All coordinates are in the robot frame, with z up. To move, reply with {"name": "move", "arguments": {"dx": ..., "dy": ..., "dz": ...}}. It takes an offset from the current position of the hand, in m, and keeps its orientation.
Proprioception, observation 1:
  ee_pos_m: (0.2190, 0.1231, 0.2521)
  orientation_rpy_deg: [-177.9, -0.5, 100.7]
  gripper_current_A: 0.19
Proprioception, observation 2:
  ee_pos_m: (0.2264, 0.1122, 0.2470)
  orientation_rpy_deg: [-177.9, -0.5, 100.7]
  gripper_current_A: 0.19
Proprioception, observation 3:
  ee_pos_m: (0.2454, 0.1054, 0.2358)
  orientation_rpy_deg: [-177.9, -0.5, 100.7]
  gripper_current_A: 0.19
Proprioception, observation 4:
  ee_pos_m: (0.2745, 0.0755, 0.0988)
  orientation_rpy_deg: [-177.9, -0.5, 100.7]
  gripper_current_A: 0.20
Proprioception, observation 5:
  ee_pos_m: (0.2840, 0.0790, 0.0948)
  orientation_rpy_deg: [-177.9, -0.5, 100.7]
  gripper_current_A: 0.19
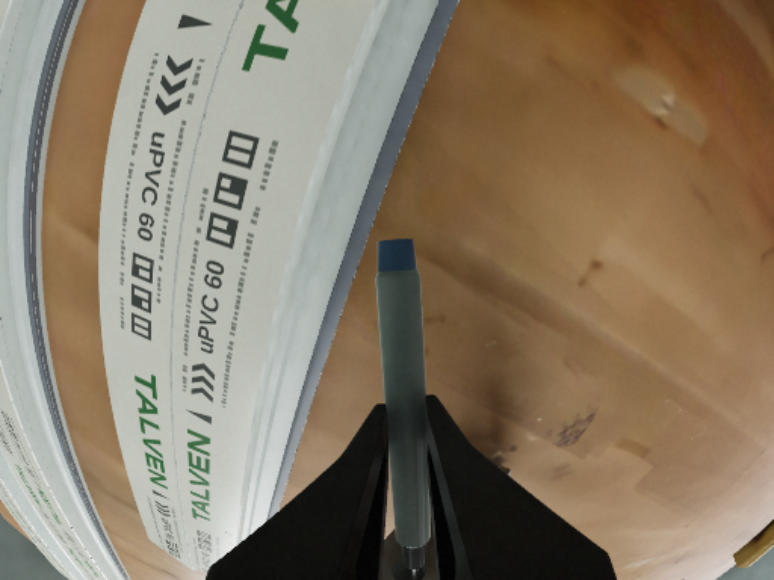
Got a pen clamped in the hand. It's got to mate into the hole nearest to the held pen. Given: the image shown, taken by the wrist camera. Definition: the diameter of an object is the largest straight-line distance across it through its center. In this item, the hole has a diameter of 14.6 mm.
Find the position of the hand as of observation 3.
(0.2454, 0.1054, 0.2358)
